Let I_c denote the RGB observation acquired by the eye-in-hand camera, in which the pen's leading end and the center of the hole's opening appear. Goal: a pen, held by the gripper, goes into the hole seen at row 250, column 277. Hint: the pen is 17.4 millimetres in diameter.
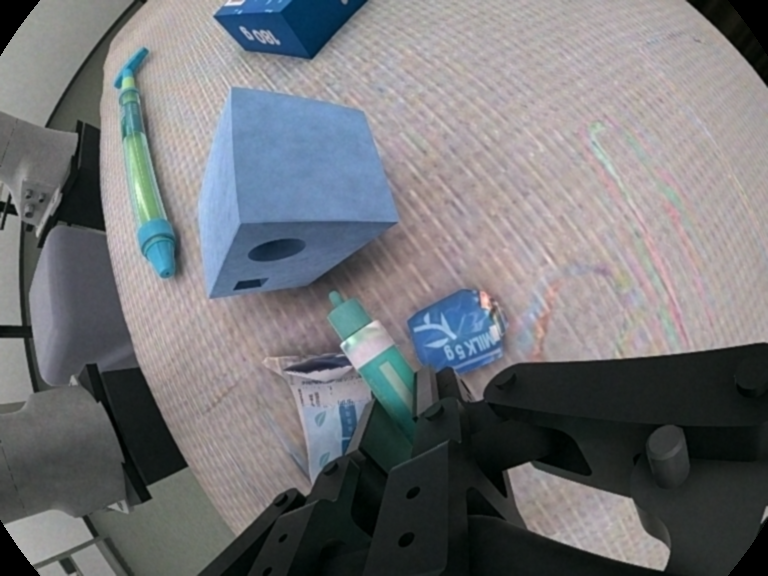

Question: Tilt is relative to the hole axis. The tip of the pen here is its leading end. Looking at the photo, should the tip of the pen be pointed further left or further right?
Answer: It should be pointed further right.

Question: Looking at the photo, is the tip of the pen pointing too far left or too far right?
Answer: It's pointing too far left.

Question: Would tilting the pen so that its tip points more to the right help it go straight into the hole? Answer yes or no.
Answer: yes

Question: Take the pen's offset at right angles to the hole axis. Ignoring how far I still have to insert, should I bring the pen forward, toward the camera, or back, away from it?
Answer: I should bring it forward.

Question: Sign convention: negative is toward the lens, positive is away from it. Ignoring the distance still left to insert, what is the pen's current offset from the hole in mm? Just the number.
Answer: 9

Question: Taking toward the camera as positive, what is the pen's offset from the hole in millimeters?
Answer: -9 mm

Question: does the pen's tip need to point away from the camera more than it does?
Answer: no

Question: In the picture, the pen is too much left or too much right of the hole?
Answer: Too much right
